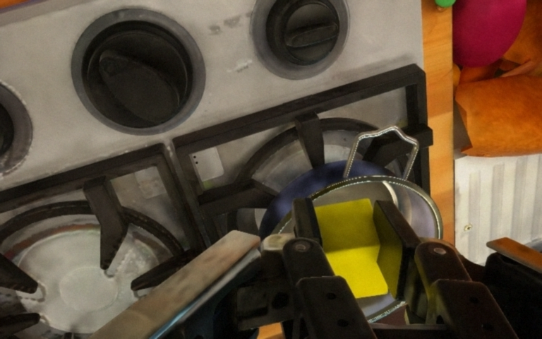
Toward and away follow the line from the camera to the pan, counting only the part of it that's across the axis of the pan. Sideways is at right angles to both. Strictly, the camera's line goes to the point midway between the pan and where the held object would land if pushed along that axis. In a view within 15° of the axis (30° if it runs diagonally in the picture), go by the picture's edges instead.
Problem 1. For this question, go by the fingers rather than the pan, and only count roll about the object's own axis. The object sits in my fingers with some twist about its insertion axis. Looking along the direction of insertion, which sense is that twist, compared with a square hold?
Counterclockwise
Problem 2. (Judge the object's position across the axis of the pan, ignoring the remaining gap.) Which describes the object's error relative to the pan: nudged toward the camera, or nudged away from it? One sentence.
It's nudged toward the camera.
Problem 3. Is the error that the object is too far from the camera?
No
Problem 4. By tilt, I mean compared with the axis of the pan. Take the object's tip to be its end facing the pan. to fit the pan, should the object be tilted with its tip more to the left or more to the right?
left
